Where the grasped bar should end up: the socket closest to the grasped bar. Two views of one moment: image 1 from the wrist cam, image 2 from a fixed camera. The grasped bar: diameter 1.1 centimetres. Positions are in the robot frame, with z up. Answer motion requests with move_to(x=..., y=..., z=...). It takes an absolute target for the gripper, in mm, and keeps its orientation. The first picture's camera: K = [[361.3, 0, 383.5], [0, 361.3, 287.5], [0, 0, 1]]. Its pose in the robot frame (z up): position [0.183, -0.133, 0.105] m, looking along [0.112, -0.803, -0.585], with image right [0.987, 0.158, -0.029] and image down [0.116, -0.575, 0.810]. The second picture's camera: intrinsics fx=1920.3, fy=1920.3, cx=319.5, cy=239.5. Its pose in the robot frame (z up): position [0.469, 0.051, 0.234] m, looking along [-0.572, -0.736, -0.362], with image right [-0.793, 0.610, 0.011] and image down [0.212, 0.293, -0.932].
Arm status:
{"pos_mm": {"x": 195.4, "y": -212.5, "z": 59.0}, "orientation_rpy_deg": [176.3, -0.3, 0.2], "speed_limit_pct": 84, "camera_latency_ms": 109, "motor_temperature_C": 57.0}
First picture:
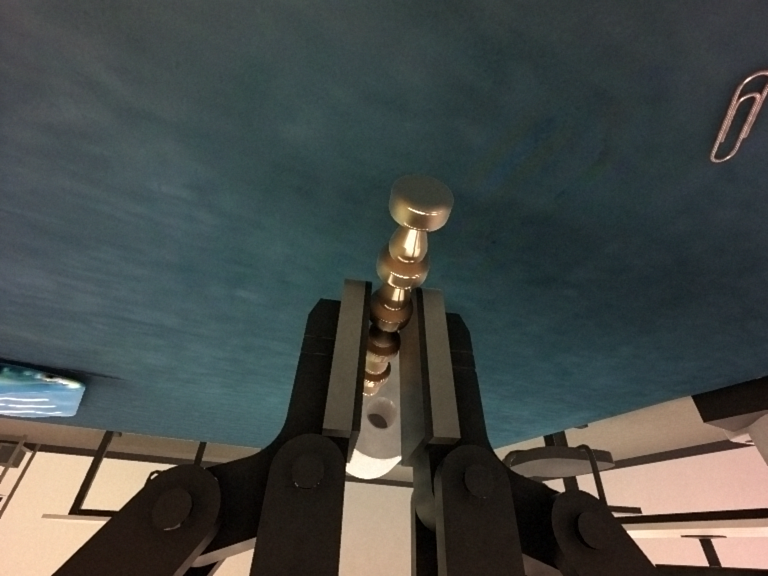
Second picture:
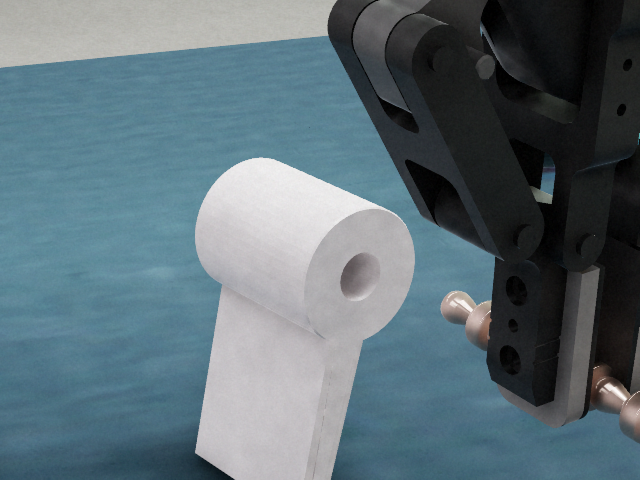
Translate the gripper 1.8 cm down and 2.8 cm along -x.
move_to(x=167.4, y=-212.5, z=41.0)
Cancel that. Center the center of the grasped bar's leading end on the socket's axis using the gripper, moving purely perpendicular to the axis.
move_to(x=203.8, y=-212.5, z=60.1)
